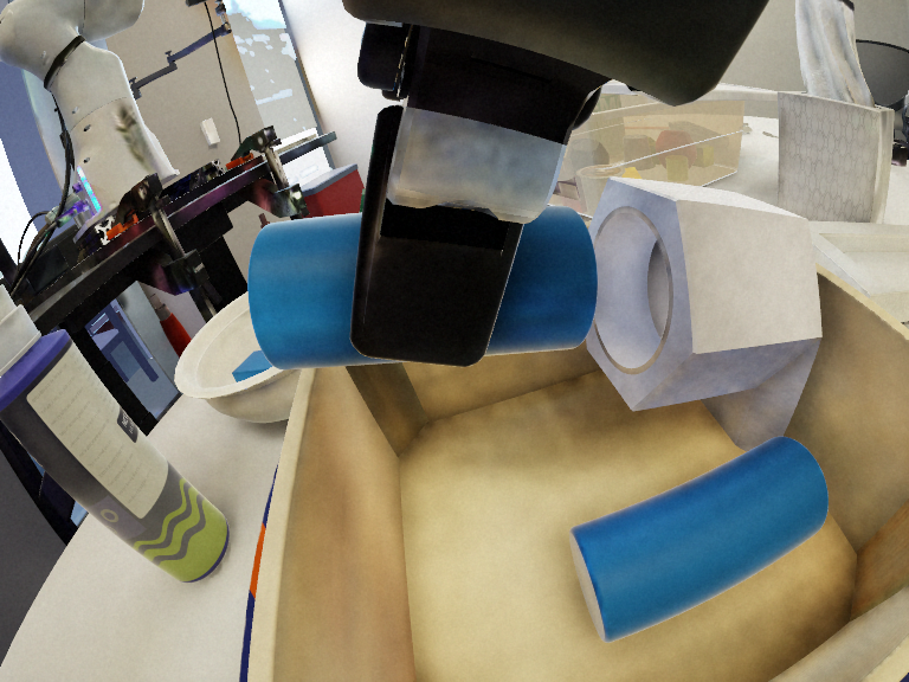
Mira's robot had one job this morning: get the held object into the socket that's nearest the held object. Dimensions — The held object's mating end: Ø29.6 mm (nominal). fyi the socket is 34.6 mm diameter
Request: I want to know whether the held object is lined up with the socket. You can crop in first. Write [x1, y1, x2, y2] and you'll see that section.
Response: [220, 10, 780, 570]
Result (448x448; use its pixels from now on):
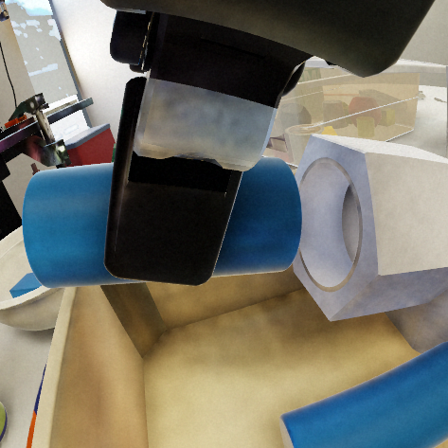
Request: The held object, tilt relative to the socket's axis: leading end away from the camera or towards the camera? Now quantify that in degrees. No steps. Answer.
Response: towards, 1 deg
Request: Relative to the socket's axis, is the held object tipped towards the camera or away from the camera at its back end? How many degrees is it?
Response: away, 1 deg
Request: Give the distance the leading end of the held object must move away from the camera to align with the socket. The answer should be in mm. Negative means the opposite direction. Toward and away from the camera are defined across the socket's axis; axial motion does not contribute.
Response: 2
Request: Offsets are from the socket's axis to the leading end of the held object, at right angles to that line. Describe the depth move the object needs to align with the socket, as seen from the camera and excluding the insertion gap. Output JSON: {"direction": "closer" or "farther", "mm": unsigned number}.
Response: {"direction": "farther", "mm": 2}
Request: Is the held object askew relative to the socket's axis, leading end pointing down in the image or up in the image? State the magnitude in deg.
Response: 0 deg
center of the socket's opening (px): (323, 224)
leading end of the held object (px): (279, 214)
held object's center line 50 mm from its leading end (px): (82, 226)
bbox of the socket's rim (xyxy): [296, 162, 358, 286]
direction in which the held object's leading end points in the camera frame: [0.99, -0.07, 0.08]
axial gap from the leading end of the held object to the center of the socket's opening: 14 mm
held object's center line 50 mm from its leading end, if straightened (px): (81, 226)
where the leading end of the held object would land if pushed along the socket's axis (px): (325, 213)
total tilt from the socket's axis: 1 deg
